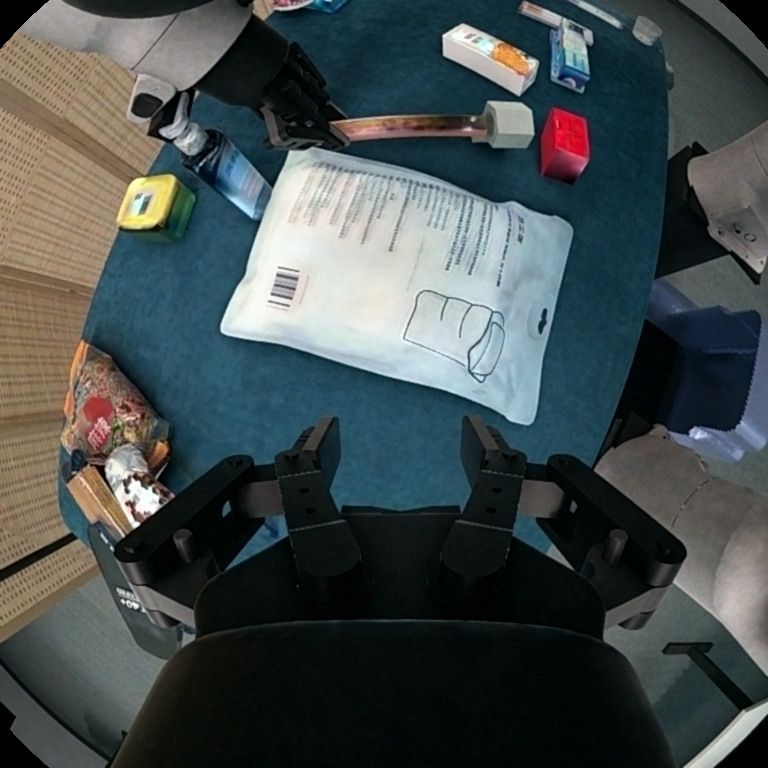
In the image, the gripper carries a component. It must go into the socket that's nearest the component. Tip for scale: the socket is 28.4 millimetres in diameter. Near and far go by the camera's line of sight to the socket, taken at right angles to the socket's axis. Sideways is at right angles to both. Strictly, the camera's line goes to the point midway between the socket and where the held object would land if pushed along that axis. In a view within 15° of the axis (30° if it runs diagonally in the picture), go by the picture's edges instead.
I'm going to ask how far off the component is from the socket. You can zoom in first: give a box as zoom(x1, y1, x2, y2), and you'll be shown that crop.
zoom(390, 70, 520, 200)
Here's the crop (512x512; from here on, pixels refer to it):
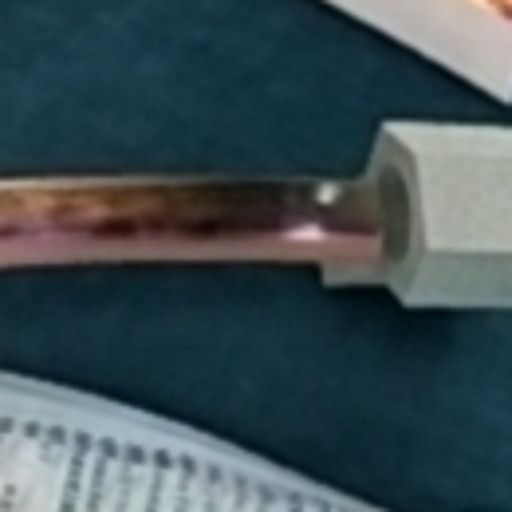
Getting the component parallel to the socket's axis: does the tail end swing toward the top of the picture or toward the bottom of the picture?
down
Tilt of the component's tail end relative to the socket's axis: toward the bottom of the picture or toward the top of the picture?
up
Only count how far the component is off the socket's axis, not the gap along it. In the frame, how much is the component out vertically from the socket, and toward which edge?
2.8 mm, toward the bottom edge
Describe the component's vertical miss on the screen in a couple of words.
Too far down
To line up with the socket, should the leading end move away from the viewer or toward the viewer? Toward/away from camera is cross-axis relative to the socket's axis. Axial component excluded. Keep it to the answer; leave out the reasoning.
toward
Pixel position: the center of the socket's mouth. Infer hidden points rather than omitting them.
(393, 213)
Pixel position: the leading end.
(372, 222)
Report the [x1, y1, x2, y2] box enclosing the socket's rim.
[375, 163, 411, 263]
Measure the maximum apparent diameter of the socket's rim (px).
101 px
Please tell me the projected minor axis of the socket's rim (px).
35 px
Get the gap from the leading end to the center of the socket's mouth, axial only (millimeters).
2.1 mm
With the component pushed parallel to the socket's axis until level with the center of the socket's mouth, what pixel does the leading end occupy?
(380, 223)
